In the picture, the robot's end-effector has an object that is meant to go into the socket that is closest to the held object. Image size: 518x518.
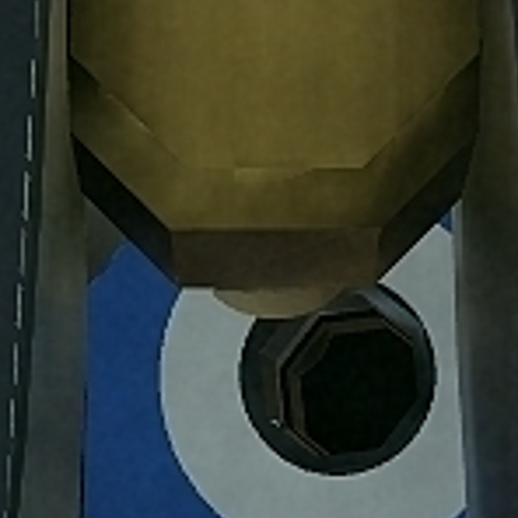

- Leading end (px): (275, 240)
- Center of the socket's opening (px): (336, 372)
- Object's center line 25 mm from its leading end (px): (274, 39)
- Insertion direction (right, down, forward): [0.12, 0.29, 0.95]
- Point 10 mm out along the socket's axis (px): (317, 357)
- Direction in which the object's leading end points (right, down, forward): [0.00, 0.43, 0.90]

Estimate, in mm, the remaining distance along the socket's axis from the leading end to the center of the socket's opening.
Unclear when looking along the axis: roughly 24 to 39 mm. A look from the side would settle it.
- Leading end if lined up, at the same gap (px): (255, 309)
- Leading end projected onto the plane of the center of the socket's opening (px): (350, 320)

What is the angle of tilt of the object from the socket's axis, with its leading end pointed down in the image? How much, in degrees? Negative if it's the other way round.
+8

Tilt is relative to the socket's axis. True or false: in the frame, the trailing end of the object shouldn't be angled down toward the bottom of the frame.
False

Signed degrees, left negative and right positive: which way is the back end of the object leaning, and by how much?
+7°

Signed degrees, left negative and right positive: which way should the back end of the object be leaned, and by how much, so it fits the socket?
-7°

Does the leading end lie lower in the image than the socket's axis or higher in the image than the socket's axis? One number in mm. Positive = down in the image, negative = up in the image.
-3

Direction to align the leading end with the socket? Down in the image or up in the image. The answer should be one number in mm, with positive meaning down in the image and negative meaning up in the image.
+3
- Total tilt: 11 degrees
